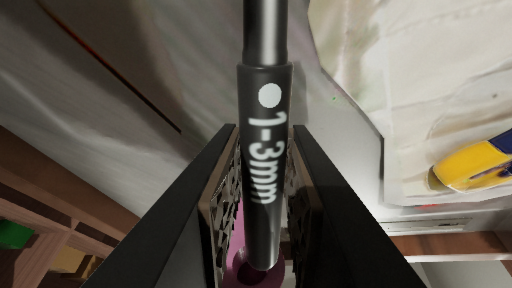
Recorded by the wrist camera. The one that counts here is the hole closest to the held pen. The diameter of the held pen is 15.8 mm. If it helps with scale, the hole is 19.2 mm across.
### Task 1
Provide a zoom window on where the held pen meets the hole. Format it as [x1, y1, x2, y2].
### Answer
[180, 128, 340, 288]
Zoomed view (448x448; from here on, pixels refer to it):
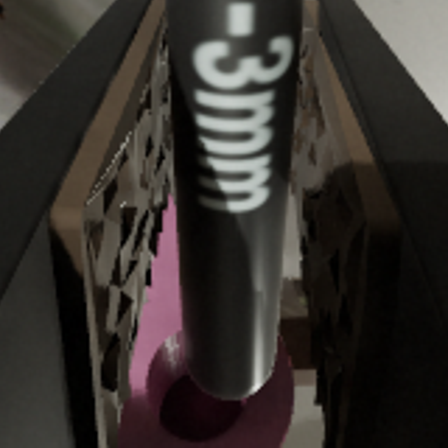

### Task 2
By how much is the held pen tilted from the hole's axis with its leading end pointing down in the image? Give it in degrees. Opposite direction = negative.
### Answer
+16

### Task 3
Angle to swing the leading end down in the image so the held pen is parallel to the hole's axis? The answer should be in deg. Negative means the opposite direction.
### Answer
-16

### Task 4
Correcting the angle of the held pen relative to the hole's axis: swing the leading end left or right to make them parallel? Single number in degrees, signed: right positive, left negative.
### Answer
0
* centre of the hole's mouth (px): (197, 380)
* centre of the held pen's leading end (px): (229, 358)
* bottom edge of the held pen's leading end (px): (230, 404)
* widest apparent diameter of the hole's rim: 115 px
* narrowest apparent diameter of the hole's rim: 102 px
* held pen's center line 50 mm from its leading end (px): (232, 127)
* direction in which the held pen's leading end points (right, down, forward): [0.00, 0.87, 0.50]

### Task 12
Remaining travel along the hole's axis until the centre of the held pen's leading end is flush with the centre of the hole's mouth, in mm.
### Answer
Unclear when looking along the axis: about 3 to 16 mm. A side view would settle it.
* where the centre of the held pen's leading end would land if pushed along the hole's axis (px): (228, 378)
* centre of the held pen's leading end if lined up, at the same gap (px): (195, 360)
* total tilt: 16 degrees
